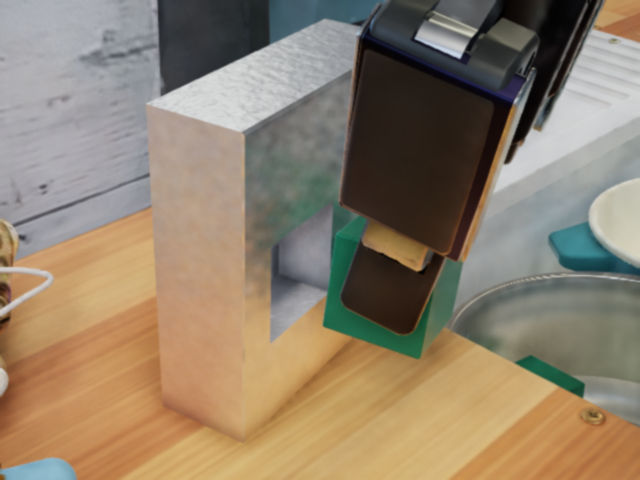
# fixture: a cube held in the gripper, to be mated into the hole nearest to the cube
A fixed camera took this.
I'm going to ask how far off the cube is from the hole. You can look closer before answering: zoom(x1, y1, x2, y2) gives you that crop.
zoom(220, 150, 510, 440)
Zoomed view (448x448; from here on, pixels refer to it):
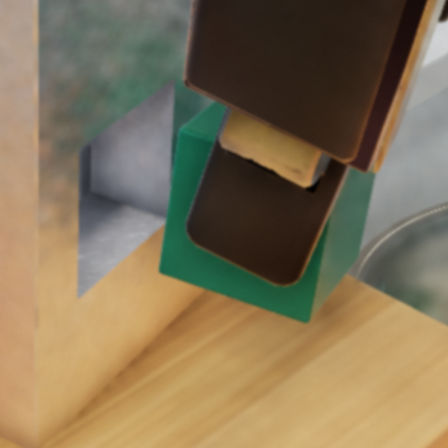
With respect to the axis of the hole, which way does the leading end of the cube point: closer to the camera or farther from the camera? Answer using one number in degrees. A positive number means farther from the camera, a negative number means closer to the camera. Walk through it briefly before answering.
Leading end at (199, 173)
20 mm back along its center line: (300, 205)
If it were straight, that would be at (296, 207)
The difference has a component of 4.2 px farther from the camera
At about 1.91 px/mm, that's 4.2 / 1.91 = 2.2 mm
Its back end leans asin(2.2 / 20) = 6° that way, so its leading end points closer to the camera
Answer: -6
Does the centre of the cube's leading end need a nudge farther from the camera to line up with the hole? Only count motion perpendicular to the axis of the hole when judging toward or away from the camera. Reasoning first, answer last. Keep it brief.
Leading end at (199, 173), hole at (126, 187)
Gap along the axis ≈ 4.5 mm
Pushed straight in, it lands at (178, 166)
Its miss has a component of 41.9 px farther from the camera
Scale that way ≈ 2.38 px/mm
Offset = 41.9 / 2.38 = 17.6 mm
Answer: No
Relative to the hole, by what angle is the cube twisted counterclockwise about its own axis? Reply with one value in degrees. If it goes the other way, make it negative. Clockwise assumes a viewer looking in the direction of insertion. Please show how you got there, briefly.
Across its leading end, its midline runs from (188, 242) to (210, 101)
Matched to the hole, that would run from (192, 238) to (206, 105)
So it's rolled about 7° clockwise
Answer: -7
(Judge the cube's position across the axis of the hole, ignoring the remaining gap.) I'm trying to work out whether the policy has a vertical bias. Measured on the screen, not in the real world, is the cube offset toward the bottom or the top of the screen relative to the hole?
Top
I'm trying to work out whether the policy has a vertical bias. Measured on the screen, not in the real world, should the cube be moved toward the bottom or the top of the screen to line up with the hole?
Bottom
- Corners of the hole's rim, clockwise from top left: (79, 149), (175, 77), (168, 220), (77, 300)
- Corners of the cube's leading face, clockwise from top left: (178, 127), (240, 77), (218, 213), (156, 274)
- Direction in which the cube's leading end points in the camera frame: [-0.90, -0.28, 0.33]
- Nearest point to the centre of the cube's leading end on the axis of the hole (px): (148, 195)
